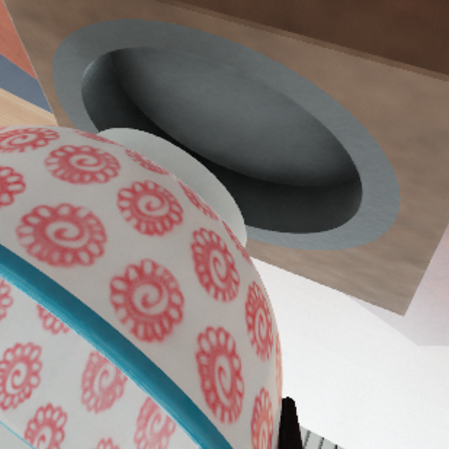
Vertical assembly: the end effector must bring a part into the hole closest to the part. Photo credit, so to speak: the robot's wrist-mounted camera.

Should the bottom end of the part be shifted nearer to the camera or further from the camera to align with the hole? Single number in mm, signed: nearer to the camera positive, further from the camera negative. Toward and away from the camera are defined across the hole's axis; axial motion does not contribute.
4

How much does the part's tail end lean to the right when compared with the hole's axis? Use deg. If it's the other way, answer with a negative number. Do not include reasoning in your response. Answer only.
-8.5

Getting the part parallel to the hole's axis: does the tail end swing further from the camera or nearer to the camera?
Further

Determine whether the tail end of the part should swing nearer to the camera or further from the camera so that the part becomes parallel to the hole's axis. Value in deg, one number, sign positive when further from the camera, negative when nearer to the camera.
6.7
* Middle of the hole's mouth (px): (213, 150)
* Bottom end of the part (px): (166, 195)
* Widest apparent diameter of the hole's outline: 305 px
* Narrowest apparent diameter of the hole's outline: 141 px
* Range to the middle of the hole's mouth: 19.1 cm
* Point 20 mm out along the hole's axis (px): (183, 212)
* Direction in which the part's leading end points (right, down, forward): [0.50, -0.59, 0.63]
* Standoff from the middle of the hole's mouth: 16 mm
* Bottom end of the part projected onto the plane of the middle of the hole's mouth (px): (191, 146)
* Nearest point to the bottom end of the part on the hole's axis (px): (189, 200)
